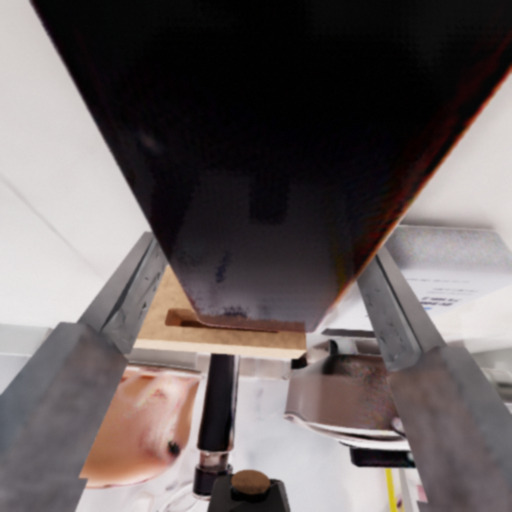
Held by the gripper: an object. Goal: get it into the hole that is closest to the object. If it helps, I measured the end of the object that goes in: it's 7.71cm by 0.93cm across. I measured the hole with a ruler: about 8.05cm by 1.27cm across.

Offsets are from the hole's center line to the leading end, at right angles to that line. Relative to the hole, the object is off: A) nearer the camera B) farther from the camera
A

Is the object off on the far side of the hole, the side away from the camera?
No

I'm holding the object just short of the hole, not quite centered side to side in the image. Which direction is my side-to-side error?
Rightward.

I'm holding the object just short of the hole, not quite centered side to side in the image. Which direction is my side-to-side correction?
Leftward.

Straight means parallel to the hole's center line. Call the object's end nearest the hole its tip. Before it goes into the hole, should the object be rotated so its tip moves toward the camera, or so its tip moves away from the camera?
It should be rotated so its tip moves away from the camera.

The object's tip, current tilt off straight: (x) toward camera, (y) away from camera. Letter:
x

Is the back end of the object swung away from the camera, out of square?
Yes

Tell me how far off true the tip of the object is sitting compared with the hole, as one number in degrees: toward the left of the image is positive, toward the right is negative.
2°

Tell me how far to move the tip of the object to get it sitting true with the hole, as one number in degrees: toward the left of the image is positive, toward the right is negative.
-2°
